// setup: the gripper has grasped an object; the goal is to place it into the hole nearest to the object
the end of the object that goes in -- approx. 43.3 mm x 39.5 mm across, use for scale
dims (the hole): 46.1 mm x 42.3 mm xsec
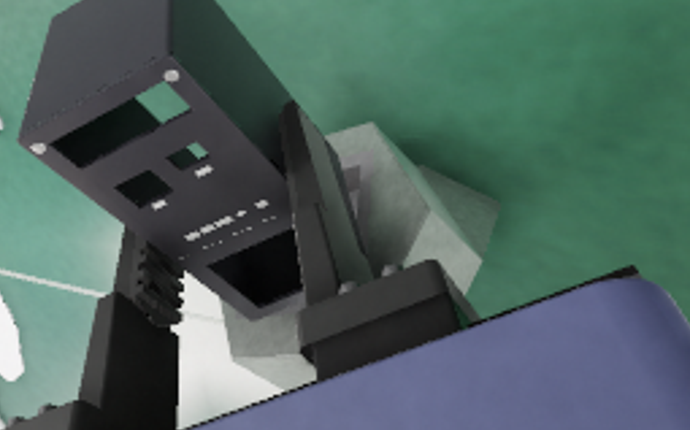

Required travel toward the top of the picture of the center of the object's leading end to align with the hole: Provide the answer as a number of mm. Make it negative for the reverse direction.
1.9

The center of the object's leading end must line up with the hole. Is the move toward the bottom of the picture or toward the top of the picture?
up

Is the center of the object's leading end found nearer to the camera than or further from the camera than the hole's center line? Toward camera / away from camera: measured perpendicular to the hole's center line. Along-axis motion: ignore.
nearer

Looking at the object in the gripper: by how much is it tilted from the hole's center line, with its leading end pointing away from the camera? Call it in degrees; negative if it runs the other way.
7

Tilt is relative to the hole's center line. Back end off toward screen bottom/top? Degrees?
Toward screen top, 5°

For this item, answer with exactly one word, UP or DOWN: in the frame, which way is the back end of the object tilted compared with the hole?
UP

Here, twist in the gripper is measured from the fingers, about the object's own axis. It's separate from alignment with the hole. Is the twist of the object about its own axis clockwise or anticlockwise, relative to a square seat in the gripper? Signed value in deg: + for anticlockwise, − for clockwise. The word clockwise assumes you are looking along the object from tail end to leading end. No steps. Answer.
0

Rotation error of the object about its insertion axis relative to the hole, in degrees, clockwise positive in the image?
-19

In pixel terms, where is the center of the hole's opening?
[305, 232]

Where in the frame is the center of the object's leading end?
[298, 234]

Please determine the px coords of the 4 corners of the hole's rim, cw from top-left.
[271, 187], [361, 164], [350, 290], [248, 302]

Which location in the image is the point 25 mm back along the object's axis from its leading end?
[258, 194]

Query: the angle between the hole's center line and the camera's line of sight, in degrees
47

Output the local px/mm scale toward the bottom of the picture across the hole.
2.9

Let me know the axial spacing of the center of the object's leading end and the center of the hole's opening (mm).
19.4

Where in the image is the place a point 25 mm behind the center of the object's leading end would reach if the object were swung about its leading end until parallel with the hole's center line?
[248, 195]

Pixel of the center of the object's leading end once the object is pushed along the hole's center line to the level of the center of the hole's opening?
[333, 261]
